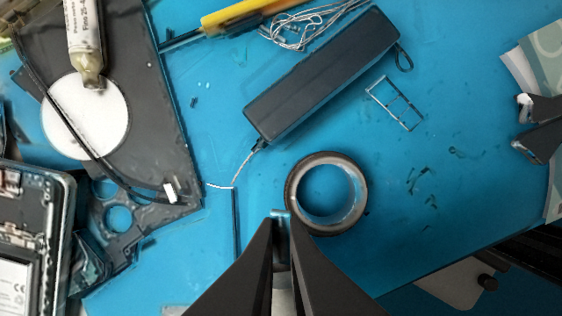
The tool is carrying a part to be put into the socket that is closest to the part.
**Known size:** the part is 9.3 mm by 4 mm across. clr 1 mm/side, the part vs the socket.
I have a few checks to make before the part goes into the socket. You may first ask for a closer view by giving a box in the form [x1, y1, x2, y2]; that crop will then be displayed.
[230, 180, 340, 290]
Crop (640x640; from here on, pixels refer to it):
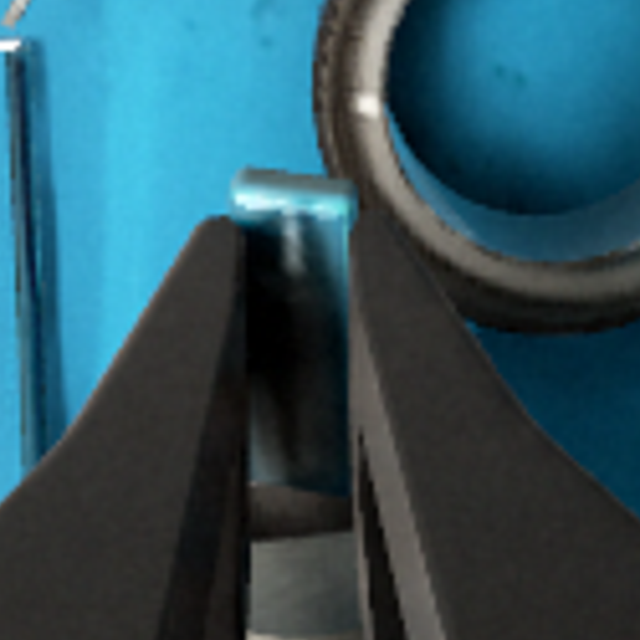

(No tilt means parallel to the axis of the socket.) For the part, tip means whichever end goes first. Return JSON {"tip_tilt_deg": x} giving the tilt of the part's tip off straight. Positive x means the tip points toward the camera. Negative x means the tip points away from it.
{"tip_tilt_deg": -4.0}

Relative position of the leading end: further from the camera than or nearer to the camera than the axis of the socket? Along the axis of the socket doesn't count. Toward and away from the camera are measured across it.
nearer

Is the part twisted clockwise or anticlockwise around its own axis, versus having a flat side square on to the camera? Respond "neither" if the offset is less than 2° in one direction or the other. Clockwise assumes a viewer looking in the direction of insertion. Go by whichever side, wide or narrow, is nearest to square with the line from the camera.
clockwise

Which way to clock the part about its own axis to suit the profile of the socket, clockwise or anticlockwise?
anticlockwise

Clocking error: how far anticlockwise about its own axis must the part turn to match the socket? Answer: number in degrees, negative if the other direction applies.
+16.8

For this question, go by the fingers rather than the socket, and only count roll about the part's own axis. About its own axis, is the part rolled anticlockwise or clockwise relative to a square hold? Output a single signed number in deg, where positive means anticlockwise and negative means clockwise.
-15.4

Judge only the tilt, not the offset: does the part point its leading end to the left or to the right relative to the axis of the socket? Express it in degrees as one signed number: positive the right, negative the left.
-5.1

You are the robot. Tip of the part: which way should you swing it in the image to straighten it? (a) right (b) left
a

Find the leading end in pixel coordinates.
(301, 475)

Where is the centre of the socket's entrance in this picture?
(309, 506)

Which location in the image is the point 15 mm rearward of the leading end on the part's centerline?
(297, 333)

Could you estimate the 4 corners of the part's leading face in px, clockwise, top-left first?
(252, 445), (362, 466), (352, 506), (238, 484)

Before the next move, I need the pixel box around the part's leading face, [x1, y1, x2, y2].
[238, 445, 362, 506]

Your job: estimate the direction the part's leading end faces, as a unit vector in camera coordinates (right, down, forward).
[0.02, 0.90, 0.45]

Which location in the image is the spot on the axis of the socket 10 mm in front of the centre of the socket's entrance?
(295, 413)

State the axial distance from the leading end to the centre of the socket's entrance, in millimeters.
5.5

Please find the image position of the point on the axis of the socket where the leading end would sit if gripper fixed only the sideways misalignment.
(302, 455)

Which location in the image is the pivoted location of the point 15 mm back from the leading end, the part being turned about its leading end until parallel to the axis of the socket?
(278, 326)

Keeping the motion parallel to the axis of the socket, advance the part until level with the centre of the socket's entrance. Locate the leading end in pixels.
(308, 526)
